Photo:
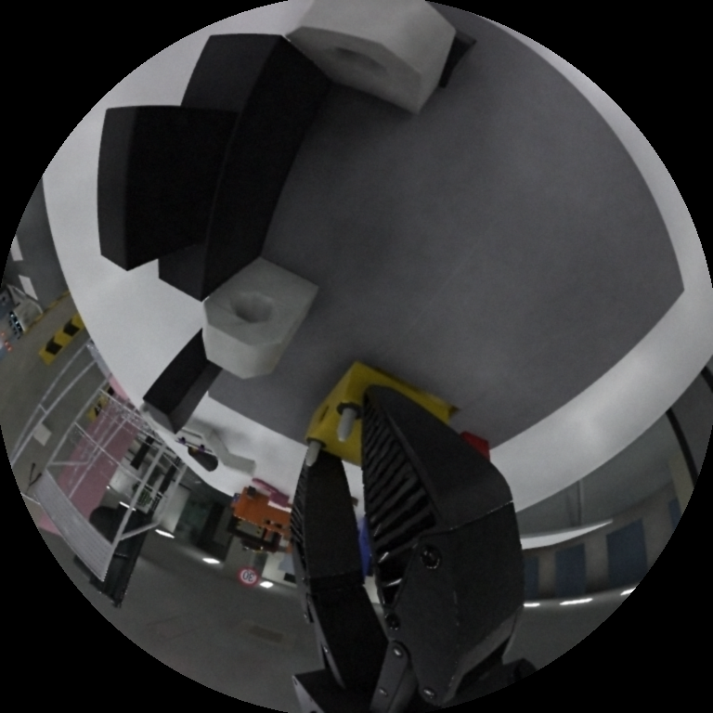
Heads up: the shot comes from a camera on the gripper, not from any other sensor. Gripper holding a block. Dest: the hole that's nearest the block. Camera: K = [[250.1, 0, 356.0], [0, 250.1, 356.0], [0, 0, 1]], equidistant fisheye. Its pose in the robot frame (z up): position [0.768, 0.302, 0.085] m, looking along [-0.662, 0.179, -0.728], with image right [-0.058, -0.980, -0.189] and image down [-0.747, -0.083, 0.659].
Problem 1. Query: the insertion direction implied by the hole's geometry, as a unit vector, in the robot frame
[0.00, 0.00, -1.00]
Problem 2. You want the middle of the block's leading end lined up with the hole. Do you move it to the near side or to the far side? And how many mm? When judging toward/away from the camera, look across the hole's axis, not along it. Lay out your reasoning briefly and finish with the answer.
Leading end at [376, 410], hole at [393, 415]
Gap along the axis ≈ 5.2 mm
Pushed straight in, it lands at [378, 401]
Its miss has a component of 11.6 px to the near side
Scale that way ≈ 1.21 px/mm
Offset = 11.6 / 1.21 = 9.6 mm
Answer: Far side, 9.6 mm
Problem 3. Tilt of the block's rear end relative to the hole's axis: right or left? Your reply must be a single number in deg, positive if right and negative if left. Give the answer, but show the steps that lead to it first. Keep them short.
Leading end at [376, 410]
10 mm back along its center line: [373, 428]
If it were straight, that would be at [373, 428]
The difference has a component of 0.6 px left
At about 2.29 px/mm, that's 0.6 / 2.29 = 0.3 mm
Its rear end leans asin(0.3 / 10) = 2° that way, so its leading end points right
Answer: -2
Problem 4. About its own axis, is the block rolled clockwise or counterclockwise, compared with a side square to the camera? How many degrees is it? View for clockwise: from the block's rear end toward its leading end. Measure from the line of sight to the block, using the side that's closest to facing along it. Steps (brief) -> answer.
Across its leading end, its midline runs from [332, 388] to [415, 428]
Square to the camera, that would run from [329, 400] to [425, 419]
So it's rolled about 25° clockwise
Answer: Clockwise, 25 degrees
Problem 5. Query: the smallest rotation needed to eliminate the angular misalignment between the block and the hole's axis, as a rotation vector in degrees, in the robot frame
[2, 1, 0]
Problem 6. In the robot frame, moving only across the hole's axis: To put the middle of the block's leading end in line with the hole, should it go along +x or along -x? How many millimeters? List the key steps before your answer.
Move right ≈ 8.1 mm, along [-0.05, -1.00, 0.00]
Move to the far side ≈ 9.6 mm, along [-1.00, 0.05, 0.00]
x: 8.1 × -0.05 + 9.6 × -1.0 = -10.0 mm
Answer: -x, 10.0 mm
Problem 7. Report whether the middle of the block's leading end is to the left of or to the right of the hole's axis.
Left
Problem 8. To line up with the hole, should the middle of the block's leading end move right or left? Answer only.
Right
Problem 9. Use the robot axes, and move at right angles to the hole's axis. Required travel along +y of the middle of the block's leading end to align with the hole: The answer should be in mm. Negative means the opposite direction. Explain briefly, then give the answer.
Move right ≈ 8.1 mm, along [-0.05, -1.00, 0.00]
Move to the far side ≈ 9.6 mm, along [-1.00, 0.05, 0.00]
y: 8.1 × -1.0 + 9.6 × 0.05 = -7.6 mm
Answer: -7.6
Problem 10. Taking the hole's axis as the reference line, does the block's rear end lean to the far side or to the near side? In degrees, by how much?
Far side, 1 degree
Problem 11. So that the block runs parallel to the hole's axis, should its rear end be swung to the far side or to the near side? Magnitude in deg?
Near side, 1 degree
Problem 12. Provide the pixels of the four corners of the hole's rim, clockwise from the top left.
[376, 366], [461, 410], [404, 447], [332, 417]
